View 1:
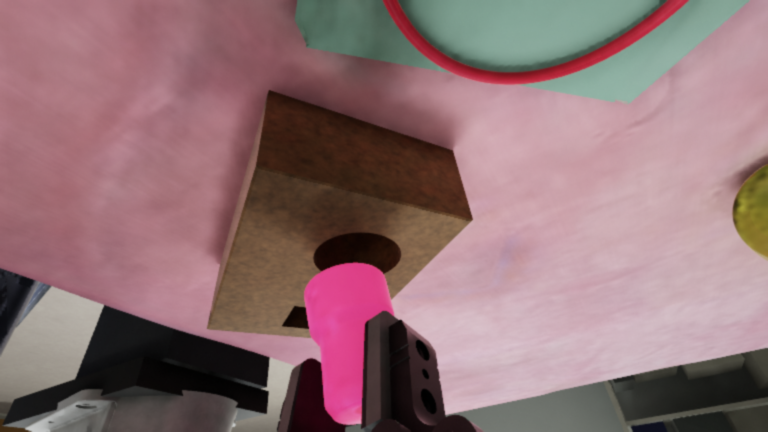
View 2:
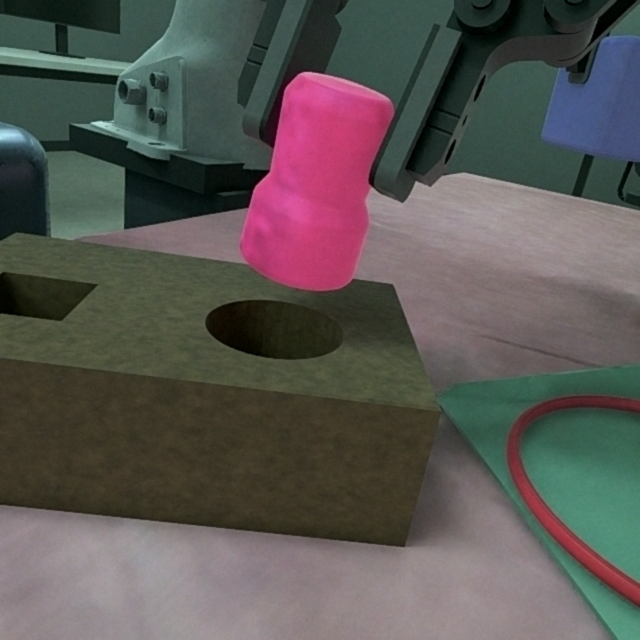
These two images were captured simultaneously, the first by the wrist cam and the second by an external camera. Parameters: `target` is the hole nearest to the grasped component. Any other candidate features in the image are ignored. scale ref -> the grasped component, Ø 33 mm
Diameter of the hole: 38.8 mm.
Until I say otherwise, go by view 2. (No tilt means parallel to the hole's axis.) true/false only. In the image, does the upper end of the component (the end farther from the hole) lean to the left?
false
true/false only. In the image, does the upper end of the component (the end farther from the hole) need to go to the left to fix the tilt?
true
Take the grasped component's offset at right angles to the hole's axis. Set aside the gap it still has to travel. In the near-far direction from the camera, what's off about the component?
It's too far from the camera.
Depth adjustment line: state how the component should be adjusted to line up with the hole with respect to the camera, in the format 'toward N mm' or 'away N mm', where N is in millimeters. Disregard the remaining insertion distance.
toward 7.8 mm
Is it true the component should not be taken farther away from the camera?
Yes
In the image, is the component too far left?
No
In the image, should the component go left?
Yes
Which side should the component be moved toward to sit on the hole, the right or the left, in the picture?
left
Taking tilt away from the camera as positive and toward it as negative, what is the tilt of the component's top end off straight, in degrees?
-6°
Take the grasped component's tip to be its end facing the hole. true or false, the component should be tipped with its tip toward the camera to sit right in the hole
true
